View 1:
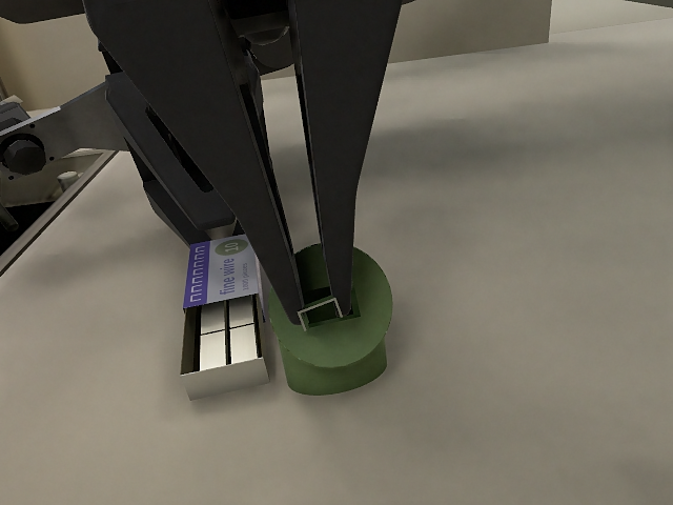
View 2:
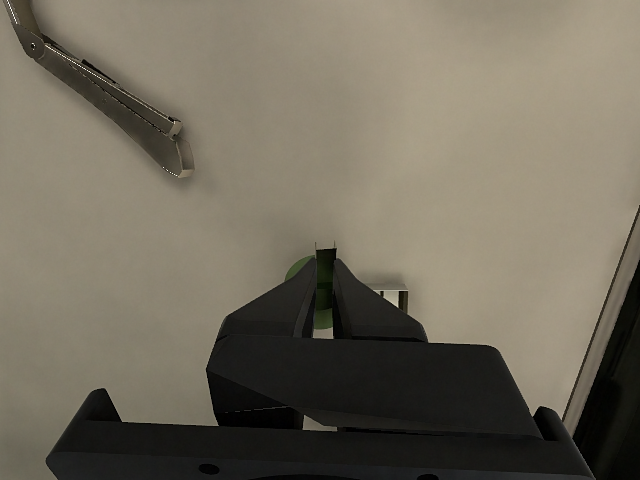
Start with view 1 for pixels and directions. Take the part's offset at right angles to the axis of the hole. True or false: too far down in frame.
True

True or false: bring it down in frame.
False

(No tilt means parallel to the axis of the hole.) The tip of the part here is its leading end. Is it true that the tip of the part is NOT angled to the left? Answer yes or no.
yes

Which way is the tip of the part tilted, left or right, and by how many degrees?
Right, 4 degrees

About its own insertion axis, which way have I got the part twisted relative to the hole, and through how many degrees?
Counterclockwise, through 9 degrees.

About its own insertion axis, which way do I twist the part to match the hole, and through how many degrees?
Clockwise, through 9 degrees.

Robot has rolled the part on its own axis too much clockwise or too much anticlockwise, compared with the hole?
anticlockwise

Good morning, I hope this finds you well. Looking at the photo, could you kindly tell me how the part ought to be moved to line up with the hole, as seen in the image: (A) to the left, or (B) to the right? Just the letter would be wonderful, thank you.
B

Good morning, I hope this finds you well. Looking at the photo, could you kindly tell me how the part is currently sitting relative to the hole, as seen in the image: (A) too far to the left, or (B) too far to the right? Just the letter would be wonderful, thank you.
A

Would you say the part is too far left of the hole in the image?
Yes

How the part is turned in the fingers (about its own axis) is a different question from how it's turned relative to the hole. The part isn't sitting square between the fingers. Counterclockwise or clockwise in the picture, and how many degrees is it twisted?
Counterclockwise, 9°

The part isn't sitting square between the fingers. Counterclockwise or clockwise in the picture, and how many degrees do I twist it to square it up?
Clockwise, 9°
